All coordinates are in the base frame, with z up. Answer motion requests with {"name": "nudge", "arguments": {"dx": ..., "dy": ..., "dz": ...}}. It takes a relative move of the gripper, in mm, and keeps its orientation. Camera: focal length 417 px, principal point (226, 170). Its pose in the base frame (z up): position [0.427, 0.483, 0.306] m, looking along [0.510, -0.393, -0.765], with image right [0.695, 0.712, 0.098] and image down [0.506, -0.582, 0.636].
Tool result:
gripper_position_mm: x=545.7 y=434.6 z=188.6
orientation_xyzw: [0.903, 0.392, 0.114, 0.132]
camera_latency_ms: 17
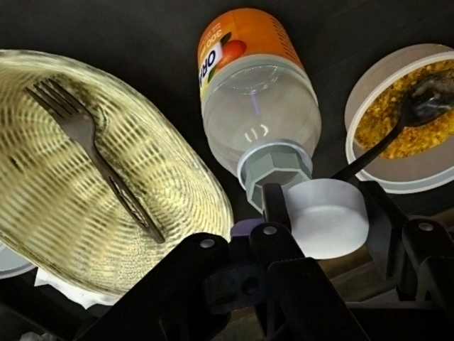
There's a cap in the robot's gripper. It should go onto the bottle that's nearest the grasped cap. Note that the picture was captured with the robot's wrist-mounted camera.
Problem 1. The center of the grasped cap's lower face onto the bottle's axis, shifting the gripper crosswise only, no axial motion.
{"name": "nudge", "arguments": {"dx": -6.9, "dy": -11.3, "dz": 0.0}}
